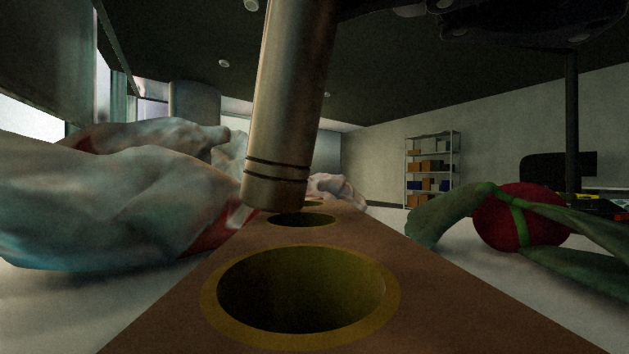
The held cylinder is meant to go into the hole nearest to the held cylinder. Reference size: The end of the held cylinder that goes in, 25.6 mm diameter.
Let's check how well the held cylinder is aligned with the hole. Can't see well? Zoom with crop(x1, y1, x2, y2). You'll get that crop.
crop(100, 0, 420, 320)
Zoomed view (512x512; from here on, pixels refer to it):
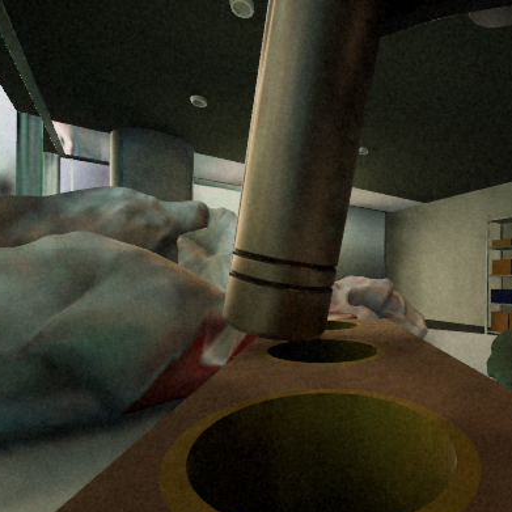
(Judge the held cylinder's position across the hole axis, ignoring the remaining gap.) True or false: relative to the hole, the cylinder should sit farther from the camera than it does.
False
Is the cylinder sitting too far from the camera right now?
Yes
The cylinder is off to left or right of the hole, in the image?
Left
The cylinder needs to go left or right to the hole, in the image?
Right
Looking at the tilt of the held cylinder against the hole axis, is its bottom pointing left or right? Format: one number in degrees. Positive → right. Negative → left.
-9
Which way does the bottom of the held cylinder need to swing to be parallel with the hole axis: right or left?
Right
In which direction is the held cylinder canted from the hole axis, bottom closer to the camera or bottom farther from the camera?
Farther
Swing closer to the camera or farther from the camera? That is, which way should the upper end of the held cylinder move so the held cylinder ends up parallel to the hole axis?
Farther
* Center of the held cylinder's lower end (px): (275, 324)
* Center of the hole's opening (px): (323, 349)
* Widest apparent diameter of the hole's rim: 110 px
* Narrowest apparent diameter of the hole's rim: 23 px
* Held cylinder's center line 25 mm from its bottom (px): (291, 226)
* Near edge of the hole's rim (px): (328, 362)
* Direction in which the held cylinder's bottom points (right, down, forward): [-0.19, 0.97, 0.12]
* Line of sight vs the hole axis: 78 deg
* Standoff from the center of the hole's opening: 5.4 mm
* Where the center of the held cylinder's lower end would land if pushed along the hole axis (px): (275, 345)
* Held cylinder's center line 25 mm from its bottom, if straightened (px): (276, 225)
